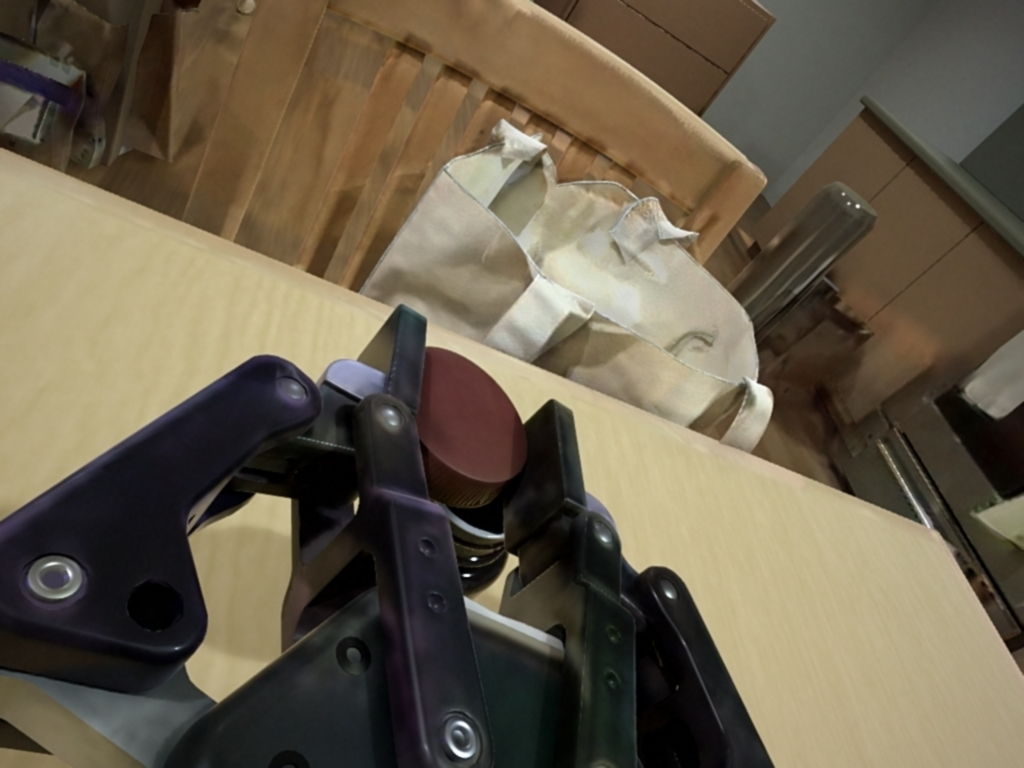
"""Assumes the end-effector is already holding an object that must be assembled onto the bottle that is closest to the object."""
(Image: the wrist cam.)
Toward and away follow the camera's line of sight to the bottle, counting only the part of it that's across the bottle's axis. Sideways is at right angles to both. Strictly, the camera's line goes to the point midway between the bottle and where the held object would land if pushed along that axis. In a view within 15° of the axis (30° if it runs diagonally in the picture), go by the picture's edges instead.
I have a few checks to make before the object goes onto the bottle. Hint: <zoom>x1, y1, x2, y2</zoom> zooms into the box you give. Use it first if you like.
<zoom>220, 150, 770, 700</zoom>
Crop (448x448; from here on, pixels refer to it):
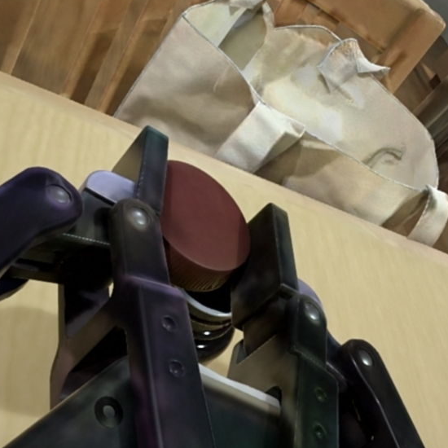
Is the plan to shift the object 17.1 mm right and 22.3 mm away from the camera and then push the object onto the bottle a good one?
No. Swing the object's back end 7 degrees left and 4 degrees towards the camera, pivoting on its bottom. Then make that move, and slide it straight on.
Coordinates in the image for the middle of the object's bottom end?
(178, 232)
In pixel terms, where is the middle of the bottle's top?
(211, 273)
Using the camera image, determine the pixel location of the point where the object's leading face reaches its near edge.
(147, 266)
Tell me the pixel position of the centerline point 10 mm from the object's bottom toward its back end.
(198, 213)
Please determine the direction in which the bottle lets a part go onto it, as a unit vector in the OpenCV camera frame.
[-0.51, 0.64, 0.57]
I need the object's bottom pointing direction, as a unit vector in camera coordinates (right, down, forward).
[-0.63, 0.58, 0.51]
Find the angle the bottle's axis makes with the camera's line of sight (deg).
47 degrees
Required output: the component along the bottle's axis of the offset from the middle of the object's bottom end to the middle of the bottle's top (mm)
25.6 mm
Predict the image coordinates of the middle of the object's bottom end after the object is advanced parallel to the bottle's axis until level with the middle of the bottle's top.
(144, 277)
